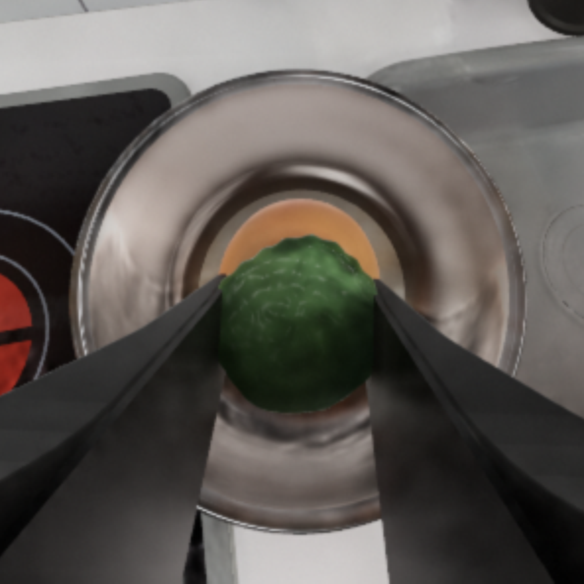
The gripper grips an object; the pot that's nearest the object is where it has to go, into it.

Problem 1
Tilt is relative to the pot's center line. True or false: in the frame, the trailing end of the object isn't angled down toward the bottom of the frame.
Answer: False
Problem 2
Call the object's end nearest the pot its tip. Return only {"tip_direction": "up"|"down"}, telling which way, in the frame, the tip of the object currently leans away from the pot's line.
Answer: {"tip_direction": "up"}
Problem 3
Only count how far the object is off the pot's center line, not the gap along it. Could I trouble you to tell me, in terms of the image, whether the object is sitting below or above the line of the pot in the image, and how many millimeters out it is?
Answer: Below, 4.5 mm
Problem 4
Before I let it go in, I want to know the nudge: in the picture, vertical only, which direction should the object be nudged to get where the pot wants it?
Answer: Up
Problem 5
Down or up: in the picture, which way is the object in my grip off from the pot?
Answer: down
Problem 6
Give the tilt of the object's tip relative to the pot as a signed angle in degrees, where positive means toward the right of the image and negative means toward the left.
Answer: +2°
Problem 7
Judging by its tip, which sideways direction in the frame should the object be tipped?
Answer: Left
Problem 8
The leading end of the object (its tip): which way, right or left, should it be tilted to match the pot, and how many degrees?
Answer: Left, 2°
